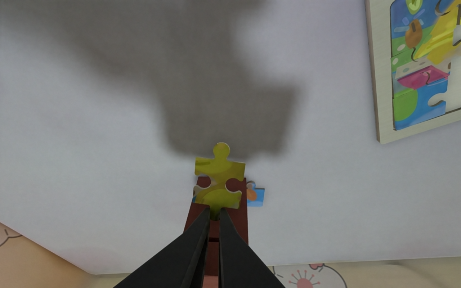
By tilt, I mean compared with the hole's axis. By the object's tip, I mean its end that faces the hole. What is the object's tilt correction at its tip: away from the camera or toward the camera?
The tip needs 22° away from the camera.
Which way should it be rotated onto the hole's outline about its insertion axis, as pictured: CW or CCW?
CCW
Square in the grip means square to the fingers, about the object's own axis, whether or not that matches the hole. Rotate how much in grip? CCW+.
+5°
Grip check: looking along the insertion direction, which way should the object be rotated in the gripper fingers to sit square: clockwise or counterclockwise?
Counterclockwise
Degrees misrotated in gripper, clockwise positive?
+5°
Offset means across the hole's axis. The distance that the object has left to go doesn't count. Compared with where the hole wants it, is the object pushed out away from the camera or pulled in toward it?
Pulled in
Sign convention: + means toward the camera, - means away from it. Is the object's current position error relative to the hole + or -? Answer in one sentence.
The error is +.
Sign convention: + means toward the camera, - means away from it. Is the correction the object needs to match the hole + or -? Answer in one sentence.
The correction is -.
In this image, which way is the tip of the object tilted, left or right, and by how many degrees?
Left, 11 degrees
